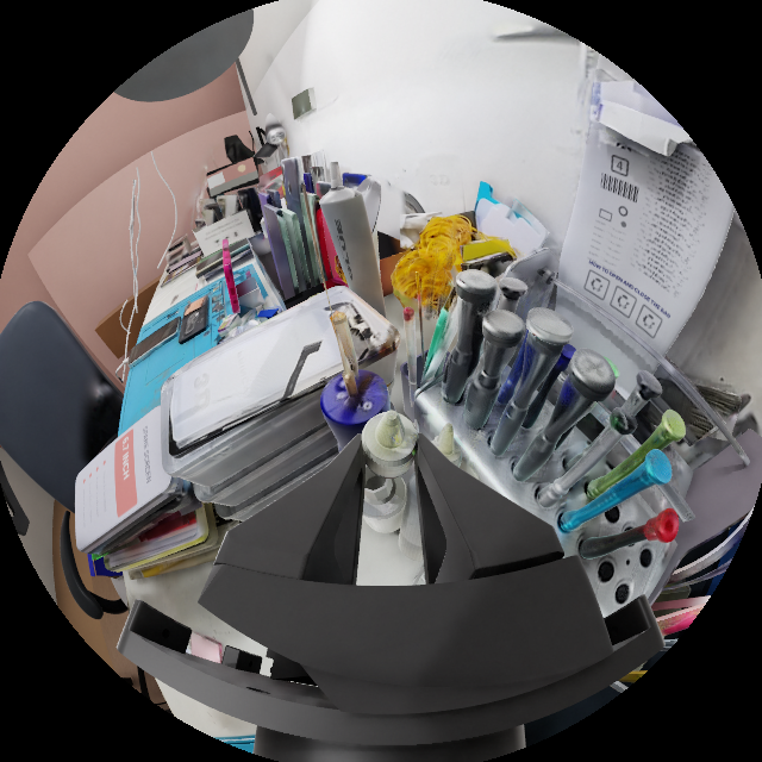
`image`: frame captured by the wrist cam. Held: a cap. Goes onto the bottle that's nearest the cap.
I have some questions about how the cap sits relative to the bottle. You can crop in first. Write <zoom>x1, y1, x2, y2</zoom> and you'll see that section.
<zoom>330, 370, 490, 530</zoom>
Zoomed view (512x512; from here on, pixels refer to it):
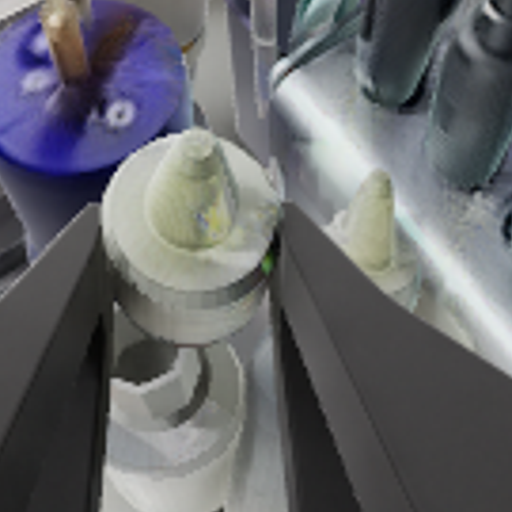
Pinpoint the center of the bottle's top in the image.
x=137, y=342
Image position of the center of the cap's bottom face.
x=187, y=271
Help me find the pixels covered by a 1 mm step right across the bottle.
6.0
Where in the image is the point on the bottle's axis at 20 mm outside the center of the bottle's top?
x=117, y=299
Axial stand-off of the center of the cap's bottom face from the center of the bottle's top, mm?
25.3 mm
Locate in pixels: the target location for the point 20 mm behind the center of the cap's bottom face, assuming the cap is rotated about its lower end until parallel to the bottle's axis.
x=172, y=206
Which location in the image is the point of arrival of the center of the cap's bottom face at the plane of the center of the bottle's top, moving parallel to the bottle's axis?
x=202, y=330
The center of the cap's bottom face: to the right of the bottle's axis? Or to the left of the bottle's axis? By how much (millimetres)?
10.9 mm right
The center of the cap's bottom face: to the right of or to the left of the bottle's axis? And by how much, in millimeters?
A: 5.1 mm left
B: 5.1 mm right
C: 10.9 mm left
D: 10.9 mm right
D
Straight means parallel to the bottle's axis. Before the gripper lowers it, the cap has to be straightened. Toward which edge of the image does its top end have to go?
Left
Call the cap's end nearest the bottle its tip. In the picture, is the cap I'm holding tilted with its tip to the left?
Yes
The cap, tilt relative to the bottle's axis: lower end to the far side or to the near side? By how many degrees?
5.2° to the far side
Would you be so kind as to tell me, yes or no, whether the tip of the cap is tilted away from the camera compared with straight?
Yes
